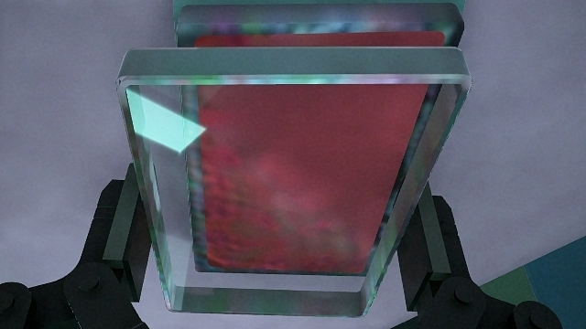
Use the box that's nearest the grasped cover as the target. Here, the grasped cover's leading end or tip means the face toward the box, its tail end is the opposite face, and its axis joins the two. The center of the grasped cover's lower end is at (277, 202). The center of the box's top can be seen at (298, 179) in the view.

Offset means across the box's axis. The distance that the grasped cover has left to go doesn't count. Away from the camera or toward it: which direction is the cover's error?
Toward the camera.
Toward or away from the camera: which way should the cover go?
Away from the camera
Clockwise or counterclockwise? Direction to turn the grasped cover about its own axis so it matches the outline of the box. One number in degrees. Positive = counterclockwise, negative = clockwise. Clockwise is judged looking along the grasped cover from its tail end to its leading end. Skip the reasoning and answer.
0
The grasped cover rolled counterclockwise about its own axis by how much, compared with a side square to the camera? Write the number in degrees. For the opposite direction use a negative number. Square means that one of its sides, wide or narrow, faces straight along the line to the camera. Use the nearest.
-3
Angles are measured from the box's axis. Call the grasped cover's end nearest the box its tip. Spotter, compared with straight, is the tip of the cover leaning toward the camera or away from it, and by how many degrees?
Toward the camera, 4°
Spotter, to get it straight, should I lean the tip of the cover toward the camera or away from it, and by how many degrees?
Away from the camera, 4°
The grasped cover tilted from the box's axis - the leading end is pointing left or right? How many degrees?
Right, 1°
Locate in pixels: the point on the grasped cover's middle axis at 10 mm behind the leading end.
(276, 228)
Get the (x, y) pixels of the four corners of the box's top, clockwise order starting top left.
(167, 8), (467, 27), (373, 278), (194, 273)
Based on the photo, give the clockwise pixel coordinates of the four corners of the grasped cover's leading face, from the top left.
(111, 26), (466, 48), (363, 294), (170, 288)
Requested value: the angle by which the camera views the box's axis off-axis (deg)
48°
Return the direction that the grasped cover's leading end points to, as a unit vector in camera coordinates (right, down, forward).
[-0.01, -0.77, 0.64]
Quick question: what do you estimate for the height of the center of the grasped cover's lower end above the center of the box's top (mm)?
10.7 mm
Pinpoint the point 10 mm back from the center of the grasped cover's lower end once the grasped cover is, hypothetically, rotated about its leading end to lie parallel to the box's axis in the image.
(277, 227)
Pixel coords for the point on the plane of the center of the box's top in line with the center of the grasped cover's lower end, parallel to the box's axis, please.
(277, 177)
